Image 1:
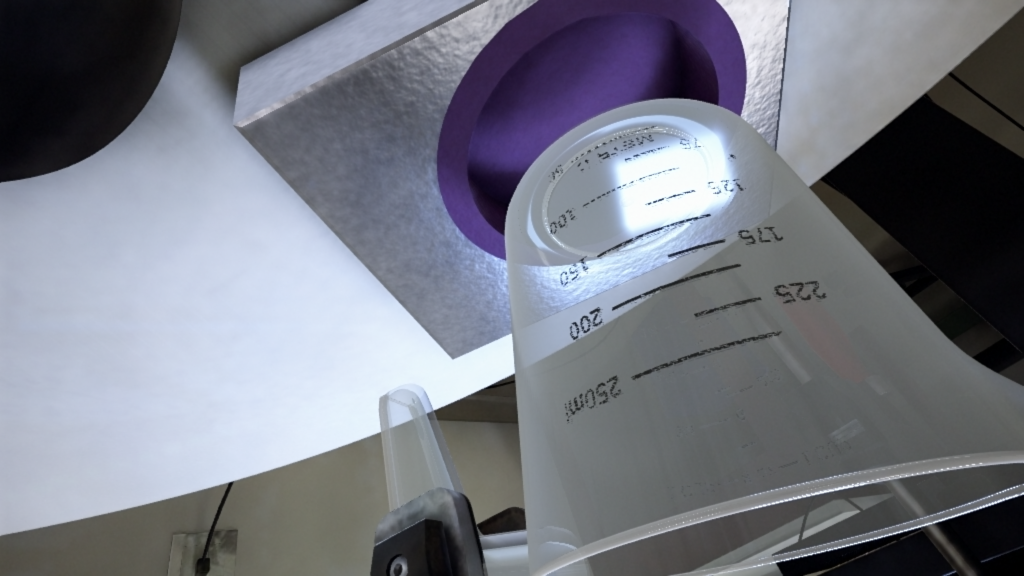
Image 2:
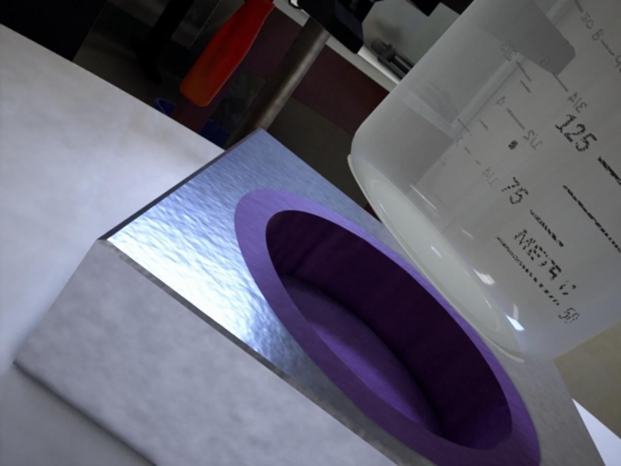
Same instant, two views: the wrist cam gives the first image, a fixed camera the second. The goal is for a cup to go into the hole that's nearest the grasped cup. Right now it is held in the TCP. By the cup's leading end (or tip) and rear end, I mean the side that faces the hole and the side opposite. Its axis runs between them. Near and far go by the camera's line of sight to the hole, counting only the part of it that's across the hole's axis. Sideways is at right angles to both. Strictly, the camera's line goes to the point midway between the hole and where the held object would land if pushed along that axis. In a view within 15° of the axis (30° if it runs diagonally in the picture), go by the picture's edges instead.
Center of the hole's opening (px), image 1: x=594, y=152
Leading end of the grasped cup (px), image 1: x=626, y=198
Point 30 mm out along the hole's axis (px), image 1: x=641, y=220
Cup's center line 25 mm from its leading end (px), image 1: x=655, y=270
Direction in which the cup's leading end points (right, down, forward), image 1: [-0.15, -0.79, 0.59]
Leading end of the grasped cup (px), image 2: x=432, y=255
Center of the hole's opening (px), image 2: x=392, y=315
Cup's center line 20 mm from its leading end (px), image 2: x=500, y=200
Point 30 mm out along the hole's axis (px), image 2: x=480, y=223
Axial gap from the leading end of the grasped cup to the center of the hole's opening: 16.1 mm
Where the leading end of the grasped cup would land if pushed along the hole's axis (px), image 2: x=388, y=302
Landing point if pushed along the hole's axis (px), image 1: x=603, y=164
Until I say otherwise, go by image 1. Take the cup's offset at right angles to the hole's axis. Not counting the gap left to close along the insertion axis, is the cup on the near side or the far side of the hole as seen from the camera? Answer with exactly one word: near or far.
far
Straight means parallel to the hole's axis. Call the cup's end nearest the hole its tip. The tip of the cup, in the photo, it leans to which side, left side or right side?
right
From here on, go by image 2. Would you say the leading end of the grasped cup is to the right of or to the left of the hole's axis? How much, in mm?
Left, 2.9 mm
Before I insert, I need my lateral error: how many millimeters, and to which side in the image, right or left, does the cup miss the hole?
2.9 mm, left
